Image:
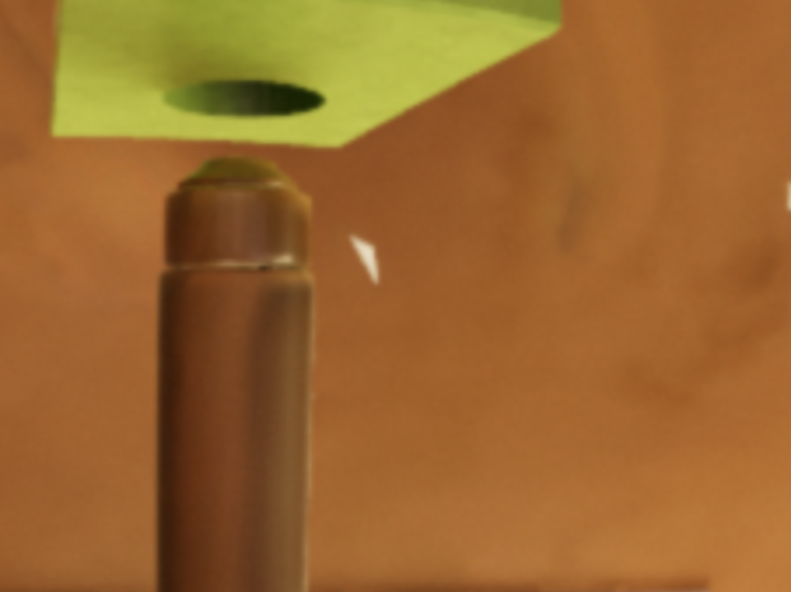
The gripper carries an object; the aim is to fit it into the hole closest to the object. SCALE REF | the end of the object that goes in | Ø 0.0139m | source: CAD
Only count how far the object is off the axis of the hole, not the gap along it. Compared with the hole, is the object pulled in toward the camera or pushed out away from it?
Pulled in
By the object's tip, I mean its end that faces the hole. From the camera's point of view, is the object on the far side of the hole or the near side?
The near side
